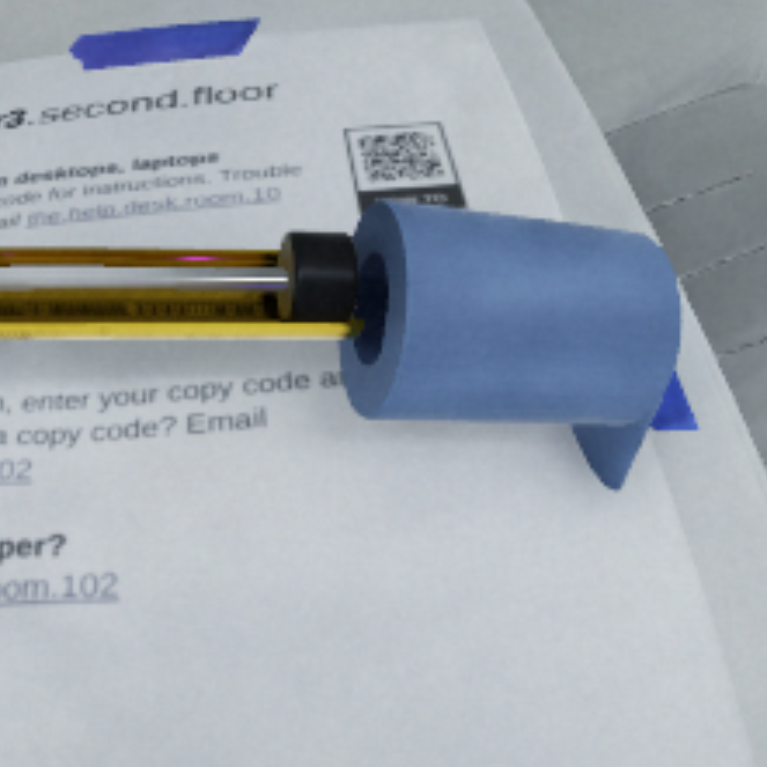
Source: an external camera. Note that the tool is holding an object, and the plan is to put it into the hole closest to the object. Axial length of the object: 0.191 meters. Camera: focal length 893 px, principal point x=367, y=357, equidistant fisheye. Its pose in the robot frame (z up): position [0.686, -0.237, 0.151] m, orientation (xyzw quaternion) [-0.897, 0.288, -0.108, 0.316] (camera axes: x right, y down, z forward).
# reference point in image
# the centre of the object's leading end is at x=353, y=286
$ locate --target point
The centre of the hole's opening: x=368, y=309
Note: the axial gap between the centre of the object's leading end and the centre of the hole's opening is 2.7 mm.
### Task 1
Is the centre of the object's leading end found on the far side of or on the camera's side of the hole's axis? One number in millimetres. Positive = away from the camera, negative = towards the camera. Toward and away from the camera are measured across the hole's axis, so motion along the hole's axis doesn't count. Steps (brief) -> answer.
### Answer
Leading end at x=353, y=286, hole at x=368, y=309
Gap along the axis ≈ 2.7 mm
Pushed straight in, it lands at x=368, y=287
Its miss has a component of 1.8 px away from the camera
Scale that way ≈ 1.9 px/mm
Offset = 1.8 / 1.9 = 0.9 mm
=> 0.9

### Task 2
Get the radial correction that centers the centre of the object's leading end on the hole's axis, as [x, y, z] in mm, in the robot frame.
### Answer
[-1.8, -2.6, -1.8]

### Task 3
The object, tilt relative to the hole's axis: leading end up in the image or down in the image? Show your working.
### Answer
Leading end at x=353, y=286
50 mm back along its center line: x=40, y=283
If it were straight, that would be at x=40, y=265
The difference has a component of 17.9 px down in the image
At about 6.54 px/mm, that's 17.9 / 6.54 = 2.7 mm
Its back end leans asin(2.7 / 50) = 3° that way, so its leading end points up in the image
=> up

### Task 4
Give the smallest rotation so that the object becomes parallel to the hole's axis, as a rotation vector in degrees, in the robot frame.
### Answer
[1, 3, -2]

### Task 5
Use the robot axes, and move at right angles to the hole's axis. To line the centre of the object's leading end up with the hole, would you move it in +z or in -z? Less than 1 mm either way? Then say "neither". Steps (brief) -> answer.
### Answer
Move down in the image ≈ 3.5 mm, along [-0.48, -0.56, -0.68]
Move away from the camera ≈ -0.9 mm, along [0.14, 0.71, -0.69]
z: 3.5 × -0.68 + -0.9 × -0.69 = -1.8 mm
=> -z
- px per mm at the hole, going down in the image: 6.1
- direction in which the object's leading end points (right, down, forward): [0.96, 0.00, 0.29]
